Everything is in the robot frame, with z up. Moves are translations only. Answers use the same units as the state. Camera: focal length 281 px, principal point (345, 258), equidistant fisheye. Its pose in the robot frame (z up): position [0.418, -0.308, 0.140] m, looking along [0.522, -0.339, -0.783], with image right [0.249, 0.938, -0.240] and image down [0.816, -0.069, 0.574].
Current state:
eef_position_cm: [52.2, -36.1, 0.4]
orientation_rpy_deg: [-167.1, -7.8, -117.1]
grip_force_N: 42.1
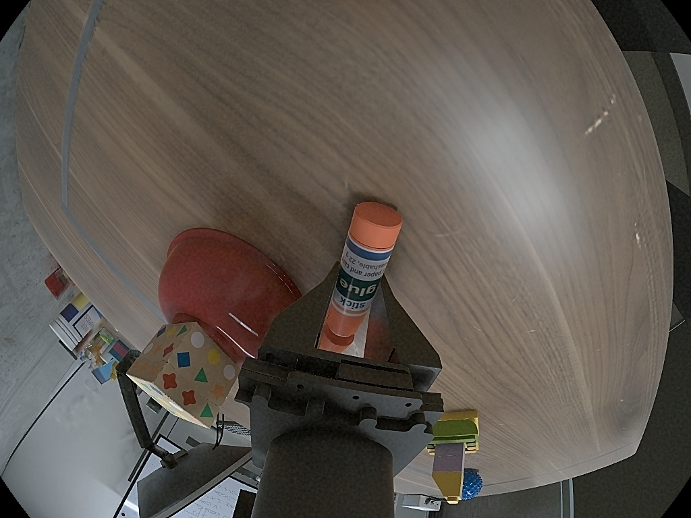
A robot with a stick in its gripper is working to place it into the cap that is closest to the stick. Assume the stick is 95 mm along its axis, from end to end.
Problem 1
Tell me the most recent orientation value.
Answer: [-167.1, -7.8, -117.1]
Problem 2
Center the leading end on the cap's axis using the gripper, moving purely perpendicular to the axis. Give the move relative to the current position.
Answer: [0.0, 0.0, 0.2]
